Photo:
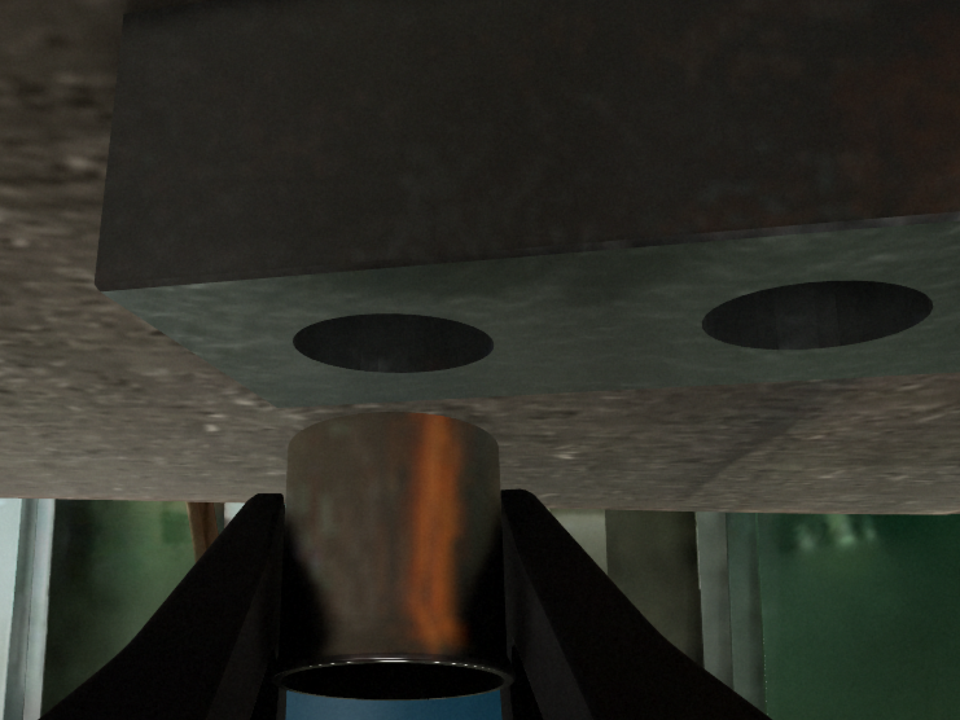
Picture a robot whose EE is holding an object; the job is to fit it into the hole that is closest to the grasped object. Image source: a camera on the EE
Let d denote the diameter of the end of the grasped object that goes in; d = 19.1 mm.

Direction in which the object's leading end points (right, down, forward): [0.00, -0.89, 0.45]
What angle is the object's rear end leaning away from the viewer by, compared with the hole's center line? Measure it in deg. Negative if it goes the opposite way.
-7.6
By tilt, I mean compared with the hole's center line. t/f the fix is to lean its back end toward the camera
false
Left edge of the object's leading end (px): [288, 449]
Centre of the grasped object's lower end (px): [393, 449]
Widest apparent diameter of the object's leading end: 210 px
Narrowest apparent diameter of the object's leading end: 71 px
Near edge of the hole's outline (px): [394, 313]
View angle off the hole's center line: 73.0°
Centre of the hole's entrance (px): [393, 345]
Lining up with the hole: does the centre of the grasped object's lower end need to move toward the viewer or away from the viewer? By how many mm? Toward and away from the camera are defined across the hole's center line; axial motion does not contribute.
13 mm away
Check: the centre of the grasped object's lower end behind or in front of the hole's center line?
In front
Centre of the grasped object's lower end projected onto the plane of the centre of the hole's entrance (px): [396, 305]
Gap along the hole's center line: 14 mm
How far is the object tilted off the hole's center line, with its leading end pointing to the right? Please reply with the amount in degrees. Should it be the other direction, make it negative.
-0.9
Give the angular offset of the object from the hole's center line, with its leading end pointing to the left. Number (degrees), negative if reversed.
0.9
